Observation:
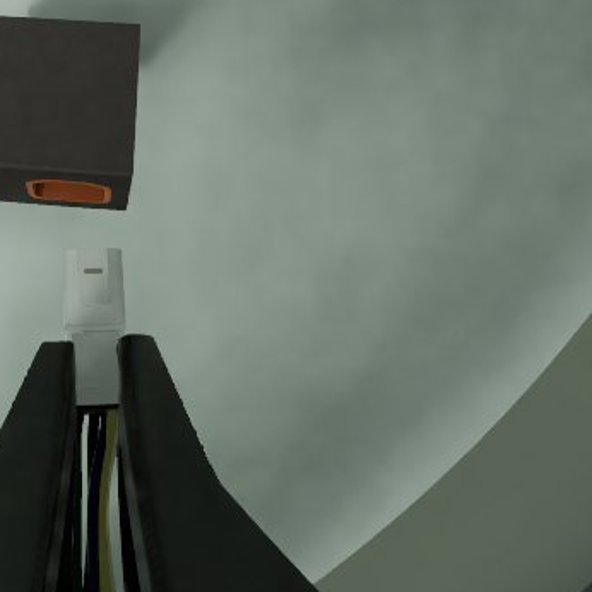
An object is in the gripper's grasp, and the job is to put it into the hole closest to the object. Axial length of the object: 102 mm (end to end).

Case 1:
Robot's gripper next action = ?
Tilt the object's tail end 6° left and 12° to the far side, pivoting on its leading end. Move the object 5 mm left and 6 mm to the near side. Then guide it straight in.

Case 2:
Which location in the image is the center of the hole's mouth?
[68, 192]

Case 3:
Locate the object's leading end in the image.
[92, 257]

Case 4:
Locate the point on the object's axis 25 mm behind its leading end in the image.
[97, 401]

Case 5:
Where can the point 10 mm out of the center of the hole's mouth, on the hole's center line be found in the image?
[63, 251]

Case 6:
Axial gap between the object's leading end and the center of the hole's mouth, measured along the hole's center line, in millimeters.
10 mm

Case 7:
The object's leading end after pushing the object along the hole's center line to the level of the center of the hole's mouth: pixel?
[96, 204]
